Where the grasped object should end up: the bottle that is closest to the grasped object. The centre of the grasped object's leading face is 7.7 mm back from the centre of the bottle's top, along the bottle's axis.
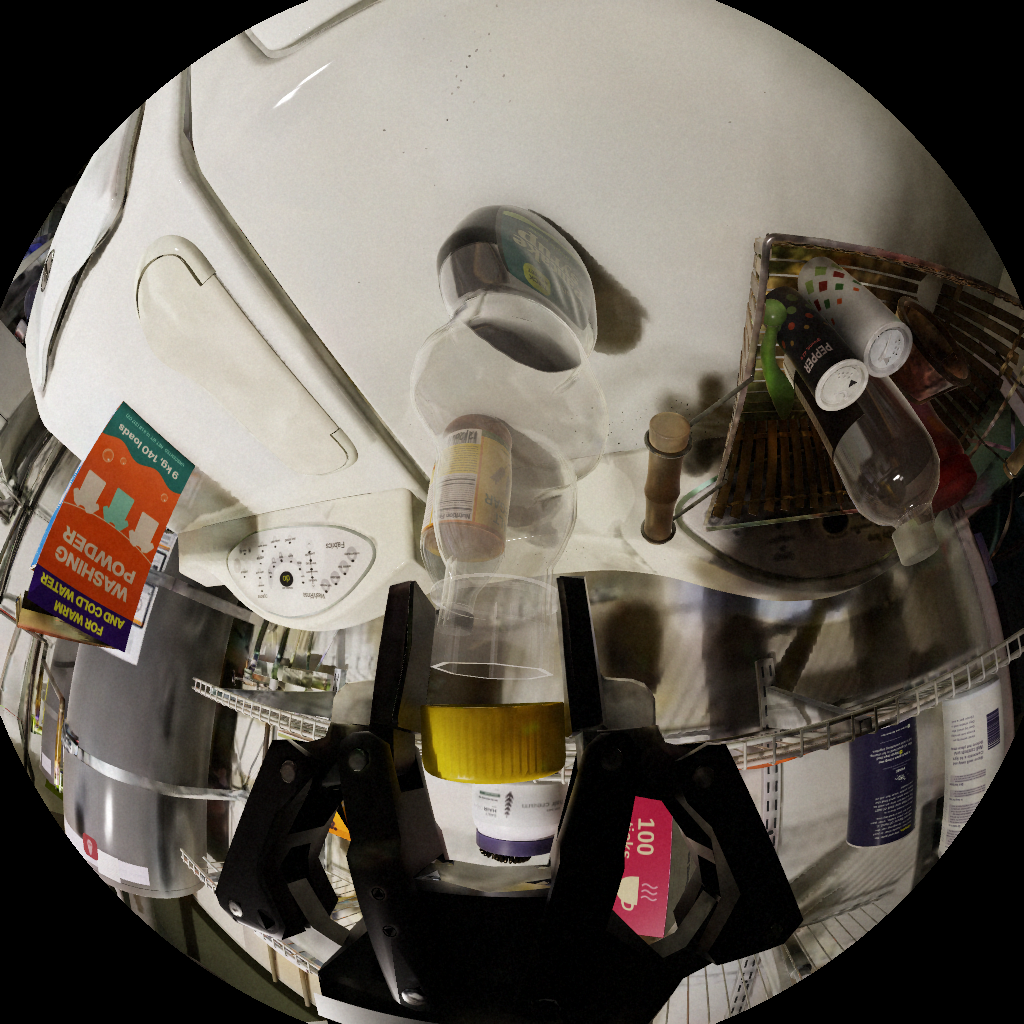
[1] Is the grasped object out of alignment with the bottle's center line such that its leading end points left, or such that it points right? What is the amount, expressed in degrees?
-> Left, 5.2°
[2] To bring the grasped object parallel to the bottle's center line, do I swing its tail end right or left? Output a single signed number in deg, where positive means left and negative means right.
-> 5.2
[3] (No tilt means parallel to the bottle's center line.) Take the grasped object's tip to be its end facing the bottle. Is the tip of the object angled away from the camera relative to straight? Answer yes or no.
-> no
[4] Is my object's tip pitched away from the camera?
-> No.
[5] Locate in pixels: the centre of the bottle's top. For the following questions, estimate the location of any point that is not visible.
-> [491, 672]
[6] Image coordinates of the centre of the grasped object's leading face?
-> [492, 705]
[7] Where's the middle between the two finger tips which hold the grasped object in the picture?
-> [491, 589]
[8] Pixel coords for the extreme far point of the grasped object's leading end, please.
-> [491, 703]
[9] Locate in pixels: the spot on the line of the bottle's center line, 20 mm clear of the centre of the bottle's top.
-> [486, 754]
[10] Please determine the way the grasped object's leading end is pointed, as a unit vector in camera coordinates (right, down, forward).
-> [-0.04, -0.88, 0.46]
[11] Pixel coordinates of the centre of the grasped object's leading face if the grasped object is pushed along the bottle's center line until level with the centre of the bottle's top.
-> [494, 675]
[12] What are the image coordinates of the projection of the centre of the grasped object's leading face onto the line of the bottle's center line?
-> [489, 704]
